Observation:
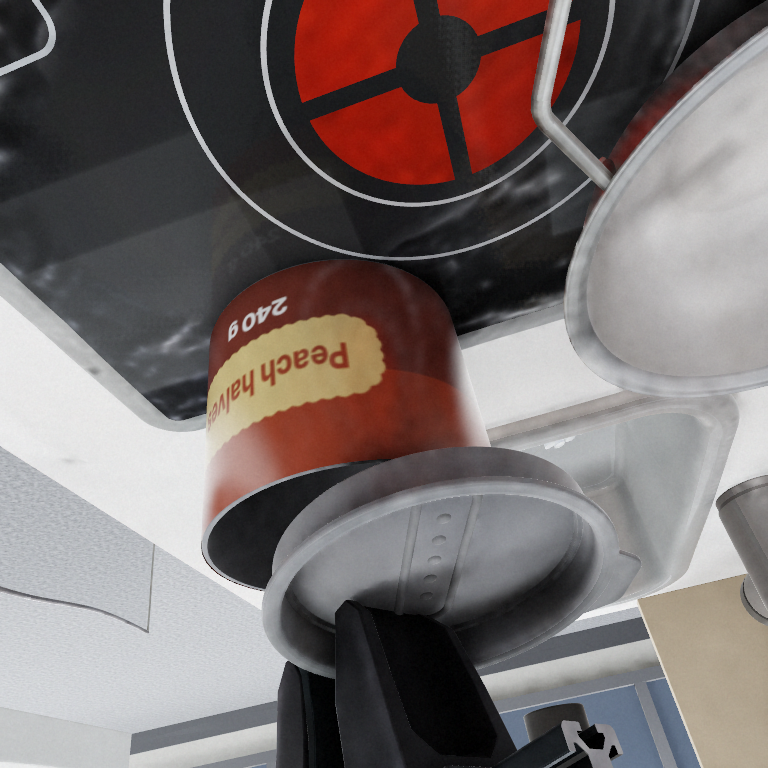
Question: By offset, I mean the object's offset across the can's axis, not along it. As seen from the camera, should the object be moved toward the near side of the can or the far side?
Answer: far
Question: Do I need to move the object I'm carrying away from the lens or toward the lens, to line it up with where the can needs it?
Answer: I need to move it away from the lens.
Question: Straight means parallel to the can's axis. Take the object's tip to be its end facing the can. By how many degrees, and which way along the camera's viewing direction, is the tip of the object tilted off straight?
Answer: 11° away from the camera
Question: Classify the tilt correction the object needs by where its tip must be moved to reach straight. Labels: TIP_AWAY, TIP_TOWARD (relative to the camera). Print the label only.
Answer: TIP_TOWARD
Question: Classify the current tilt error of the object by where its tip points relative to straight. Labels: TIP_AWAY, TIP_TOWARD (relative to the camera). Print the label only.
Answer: TIP_AWAY
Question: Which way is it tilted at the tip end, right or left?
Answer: left
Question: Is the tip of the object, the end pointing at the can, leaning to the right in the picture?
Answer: No
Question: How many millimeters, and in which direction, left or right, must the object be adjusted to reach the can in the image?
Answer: 14.4 mm, left
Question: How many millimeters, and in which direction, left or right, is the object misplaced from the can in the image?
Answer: 14.4 mm, right
